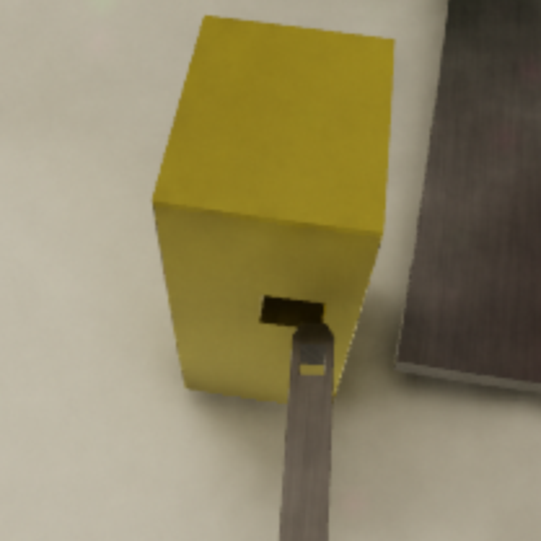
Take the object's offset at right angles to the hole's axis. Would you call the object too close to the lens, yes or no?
Yes
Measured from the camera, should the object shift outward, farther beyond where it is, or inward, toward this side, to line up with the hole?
Outward
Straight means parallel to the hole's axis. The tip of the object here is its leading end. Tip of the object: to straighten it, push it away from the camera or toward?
Toward
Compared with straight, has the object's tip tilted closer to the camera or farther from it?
Farther from the camera.
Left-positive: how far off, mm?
-4.7 mm
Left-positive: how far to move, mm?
4.7 mm
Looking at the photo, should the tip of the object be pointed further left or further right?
It should be pointed further right.
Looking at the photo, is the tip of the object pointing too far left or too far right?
It's pointing too far left.
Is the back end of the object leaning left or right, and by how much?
Right, 3.4°
